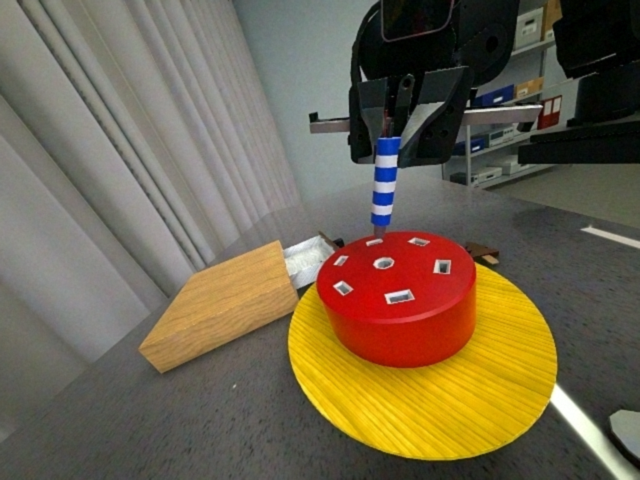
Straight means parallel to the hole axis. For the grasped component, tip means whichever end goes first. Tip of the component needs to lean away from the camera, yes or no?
No
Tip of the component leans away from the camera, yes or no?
Yes
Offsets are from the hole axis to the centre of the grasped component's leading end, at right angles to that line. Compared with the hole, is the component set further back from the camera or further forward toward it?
Further back
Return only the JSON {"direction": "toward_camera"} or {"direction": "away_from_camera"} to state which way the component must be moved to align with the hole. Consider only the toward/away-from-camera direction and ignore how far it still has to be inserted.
{"direction": "toward_camera"}
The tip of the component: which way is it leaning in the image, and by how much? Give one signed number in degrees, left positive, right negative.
15.2°
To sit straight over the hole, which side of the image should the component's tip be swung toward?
Right
